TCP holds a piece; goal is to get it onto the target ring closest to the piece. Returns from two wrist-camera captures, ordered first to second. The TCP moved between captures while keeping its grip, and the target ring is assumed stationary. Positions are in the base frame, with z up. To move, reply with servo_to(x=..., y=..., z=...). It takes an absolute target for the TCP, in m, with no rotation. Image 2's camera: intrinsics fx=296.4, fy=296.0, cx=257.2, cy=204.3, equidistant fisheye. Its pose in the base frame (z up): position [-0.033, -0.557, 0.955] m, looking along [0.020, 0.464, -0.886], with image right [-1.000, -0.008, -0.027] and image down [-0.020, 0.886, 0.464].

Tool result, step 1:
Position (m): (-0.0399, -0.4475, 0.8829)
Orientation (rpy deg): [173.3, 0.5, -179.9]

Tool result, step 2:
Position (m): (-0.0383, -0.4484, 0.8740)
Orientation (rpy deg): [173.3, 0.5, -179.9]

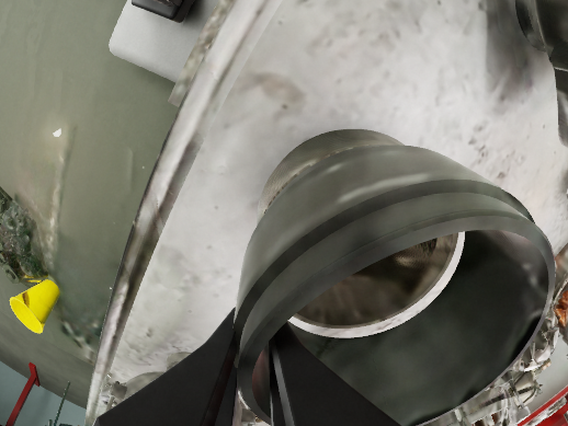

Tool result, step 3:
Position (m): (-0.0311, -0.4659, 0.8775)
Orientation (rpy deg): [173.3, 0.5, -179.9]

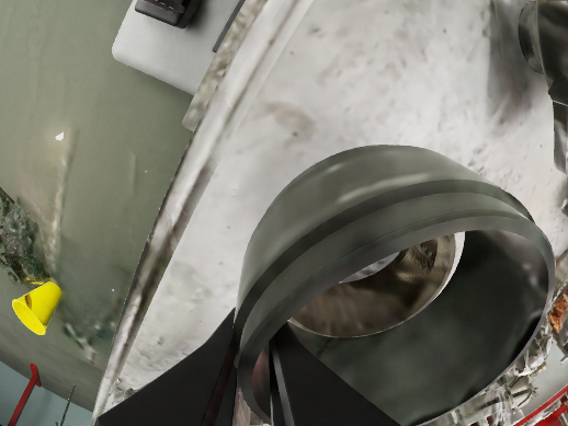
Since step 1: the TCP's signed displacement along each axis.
(0.0088, -0.0184, -0.0054)

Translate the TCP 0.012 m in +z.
servo_to(x=-0.0311, y=-0.4659, z=0.8895)
